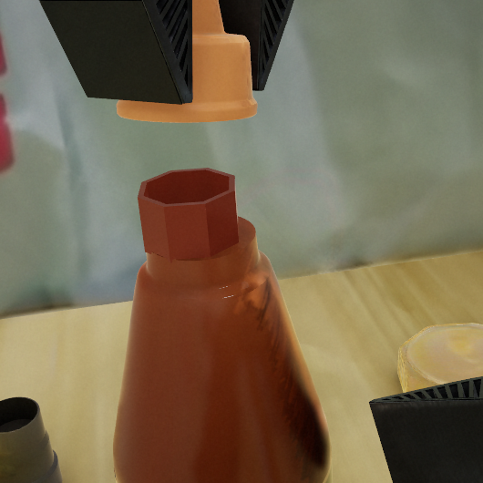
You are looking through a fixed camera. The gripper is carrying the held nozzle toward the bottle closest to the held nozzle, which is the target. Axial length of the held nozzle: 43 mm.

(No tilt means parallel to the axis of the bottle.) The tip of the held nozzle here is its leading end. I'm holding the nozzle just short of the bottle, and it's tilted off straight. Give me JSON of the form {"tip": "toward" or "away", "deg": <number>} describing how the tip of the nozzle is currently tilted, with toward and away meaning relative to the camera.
{"tip": "toward", "deg": 10}

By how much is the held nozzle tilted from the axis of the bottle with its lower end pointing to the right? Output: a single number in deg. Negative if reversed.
-5

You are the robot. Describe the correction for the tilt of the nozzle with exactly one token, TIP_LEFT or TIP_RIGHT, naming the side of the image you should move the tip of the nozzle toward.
TIP_RIGHT

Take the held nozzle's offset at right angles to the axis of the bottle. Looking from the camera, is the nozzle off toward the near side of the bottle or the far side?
Near side

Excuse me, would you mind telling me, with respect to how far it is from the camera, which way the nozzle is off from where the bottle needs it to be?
Too near the camera

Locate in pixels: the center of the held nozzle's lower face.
x=187, y=114

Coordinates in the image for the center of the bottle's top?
x=186, y=186

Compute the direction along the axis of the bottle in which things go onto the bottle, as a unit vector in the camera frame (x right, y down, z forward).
[0.09, 0.88, 0.46]

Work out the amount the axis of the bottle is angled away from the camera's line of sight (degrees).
68°

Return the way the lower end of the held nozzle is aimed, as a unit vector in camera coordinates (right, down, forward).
[0.00, 0.96, 0.29]

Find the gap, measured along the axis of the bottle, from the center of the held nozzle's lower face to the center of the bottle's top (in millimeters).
18 mm

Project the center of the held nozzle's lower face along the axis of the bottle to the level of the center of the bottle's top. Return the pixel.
x=194, y=187
